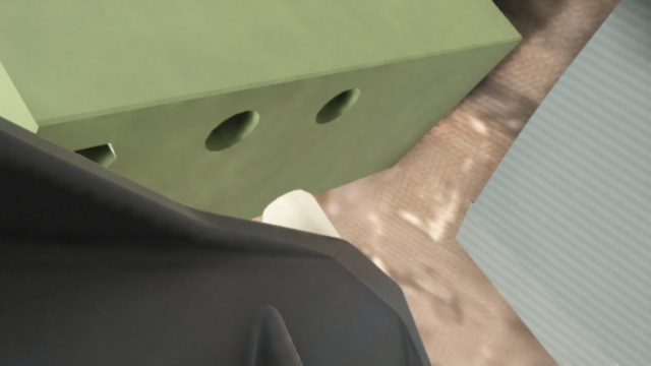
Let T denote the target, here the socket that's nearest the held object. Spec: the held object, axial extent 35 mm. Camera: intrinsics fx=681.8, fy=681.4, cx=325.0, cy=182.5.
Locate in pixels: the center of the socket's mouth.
x=232, y=131
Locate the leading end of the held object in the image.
x=281, y=200
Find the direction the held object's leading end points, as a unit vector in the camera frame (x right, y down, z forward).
[-0.54, -0.81, 0.22]
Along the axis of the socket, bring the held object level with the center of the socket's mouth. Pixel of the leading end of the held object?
x=236, y=134
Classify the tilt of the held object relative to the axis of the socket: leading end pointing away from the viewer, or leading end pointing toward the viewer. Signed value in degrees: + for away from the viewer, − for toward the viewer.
-2
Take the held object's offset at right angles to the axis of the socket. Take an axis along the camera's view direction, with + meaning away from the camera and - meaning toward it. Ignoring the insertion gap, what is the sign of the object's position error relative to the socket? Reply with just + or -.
+
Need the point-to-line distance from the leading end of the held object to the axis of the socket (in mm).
1.8 mm
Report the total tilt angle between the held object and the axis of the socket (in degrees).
2°
